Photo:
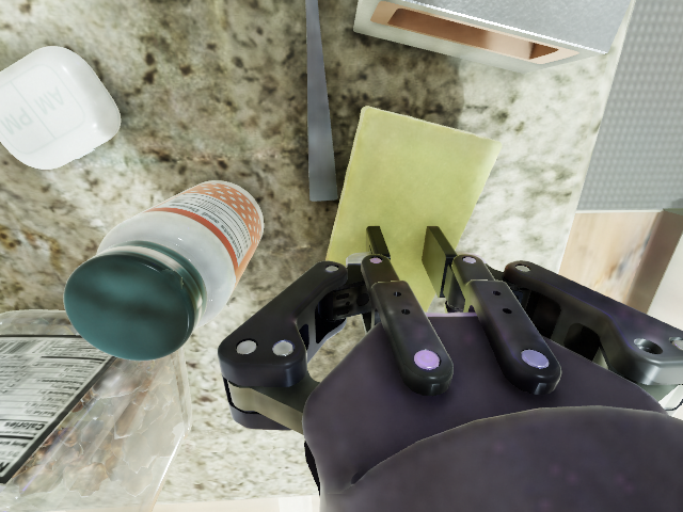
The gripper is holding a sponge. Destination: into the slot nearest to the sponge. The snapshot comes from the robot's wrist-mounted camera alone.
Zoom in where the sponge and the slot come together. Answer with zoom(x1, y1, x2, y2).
zoom(260, 0, 670, 410)
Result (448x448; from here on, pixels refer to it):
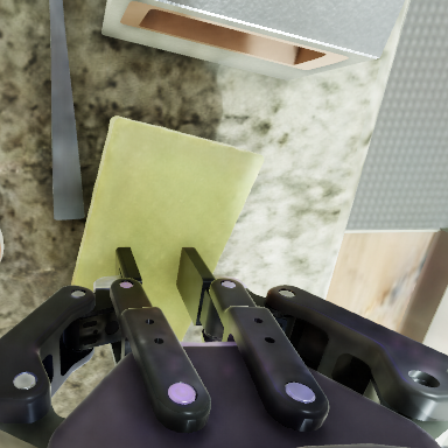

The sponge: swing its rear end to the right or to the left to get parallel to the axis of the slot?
right

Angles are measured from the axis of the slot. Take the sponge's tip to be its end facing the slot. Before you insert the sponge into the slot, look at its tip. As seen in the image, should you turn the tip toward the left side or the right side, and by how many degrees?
The left side, 4 degrees

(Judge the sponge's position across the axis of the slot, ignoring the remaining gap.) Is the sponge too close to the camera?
No.

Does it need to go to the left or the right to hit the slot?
right

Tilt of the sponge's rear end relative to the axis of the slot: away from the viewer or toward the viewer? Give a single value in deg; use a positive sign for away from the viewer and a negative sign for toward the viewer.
+5

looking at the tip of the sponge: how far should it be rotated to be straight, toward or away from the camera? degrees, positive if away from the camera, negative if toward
+5°

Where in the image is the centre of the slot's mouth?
(230, 39)

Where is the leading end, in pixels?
(187, 134)

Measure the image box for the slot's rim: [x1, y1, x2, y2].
[138, 7, 330, 65]

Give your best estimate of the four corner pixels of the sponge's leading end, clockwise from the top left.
(113, 113), (248, 149), (267, 156), (116, 116)

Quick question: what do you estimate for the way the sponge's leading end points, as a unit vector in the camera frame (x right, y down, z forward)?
[0.23, -0.86, -0.46]

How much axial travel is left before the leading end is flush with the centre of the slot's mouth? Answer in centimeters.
3.6 cm

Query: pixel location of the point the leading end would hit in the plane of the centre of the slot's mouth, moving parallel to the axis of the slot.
(213, 41)
